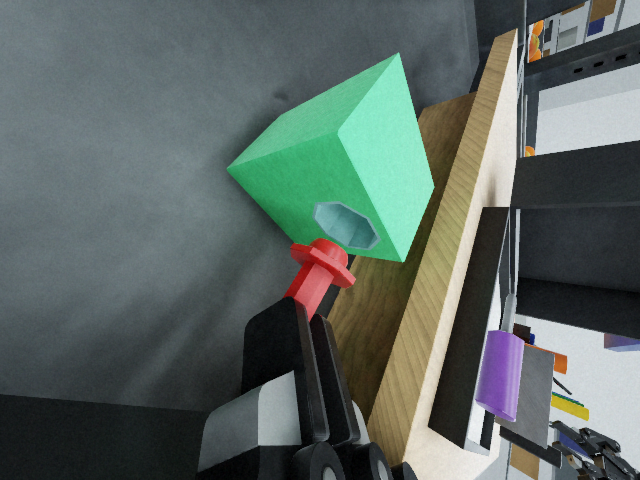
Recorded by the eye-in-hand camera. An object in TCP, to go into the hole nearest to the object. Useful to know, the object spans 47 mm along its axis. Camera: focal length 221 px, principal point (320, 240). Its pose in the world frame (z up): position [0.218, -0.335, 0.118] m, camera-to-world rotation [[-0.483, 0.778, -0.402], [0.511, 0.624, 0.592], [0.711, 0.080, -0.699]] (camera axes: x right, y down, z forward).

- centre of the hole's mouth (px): (344, 227)
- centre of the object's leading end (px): (331, 248)
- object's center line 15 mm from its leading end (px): (313, 279)
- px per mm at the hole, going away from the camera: 1.1
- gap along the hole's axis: 13.5 mm
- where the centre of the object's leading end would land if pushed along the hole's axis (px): (345, 224)
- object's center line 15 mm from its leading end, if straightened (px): (314, 278)
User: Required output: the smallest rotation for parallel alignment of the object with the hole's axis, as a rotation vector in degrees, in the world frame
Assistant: [0, -3, -3]
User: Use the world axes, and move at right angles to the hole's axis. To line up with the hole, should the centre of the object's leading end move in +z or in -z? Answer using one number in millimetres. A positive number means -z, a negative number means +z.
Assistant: 1.9
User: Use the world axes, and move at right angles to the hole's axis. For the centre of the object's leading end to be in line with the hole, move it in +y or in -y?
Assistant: +y
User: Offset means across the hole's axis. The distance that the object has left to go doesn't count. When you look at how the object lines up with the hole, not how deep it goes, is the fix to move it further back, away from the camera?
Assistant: Yes
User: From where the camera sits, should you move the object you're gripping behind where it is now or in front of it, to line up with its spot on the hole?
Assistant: Behind
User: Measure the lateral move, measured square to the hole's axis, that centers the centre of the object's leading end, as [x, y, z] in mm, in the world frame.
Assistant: [0.0, 2.0, -1.9]
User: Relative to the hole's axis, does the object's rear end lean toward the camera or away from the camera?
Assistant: away
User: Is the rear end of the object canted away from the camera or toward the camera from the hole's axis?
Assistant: away
